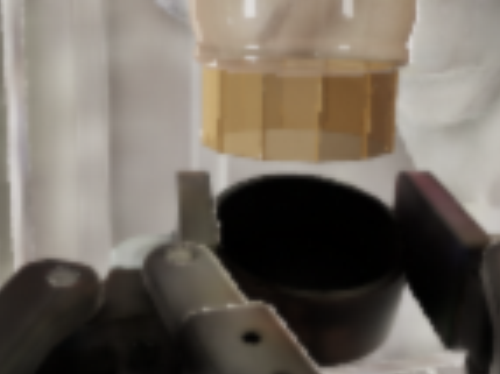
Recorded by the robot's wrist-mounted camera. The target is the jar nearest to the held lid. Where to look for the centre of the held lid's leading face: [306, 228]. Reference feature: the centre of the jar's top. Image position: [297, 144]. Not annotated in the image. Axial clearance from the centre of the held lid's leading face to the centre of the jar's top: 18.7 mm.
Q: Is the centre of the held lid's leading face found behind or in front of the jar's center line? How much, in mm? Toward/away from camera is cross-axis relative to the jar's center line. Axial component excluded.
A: Unclear from this view: somewhere between 10.0 mm in front and 7.0 mm behind. A closer look or another angle would help.
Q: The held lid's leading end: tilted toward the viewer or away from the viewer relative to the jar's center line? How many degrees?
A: Toward, 20 degrees
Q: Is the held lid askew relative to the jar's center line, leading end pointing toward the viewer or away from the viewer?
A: Toward
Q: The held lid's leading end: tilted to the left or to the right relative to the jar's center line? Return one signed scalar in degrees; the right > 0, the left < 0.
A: 5
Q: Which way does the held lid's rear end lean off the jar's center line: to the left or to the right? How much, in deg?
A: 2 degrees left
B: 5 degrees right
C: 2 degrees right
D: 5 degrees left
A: D
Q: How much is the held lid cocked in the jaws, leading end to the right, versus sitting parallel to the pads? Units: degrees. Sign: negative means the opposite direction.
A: 1
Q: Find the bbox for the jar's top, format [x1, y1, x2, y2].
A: [203, 129, 394, 162]
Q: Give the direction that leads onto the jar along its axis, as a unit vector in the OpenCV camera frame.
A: [0.00, -0.98, -0.21]
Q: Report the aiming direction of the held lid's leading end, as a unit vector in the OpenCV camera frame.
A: [0.03, -0.84, -0.53]
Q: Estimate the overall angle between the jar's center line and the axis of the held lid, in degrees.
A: 20 degrees
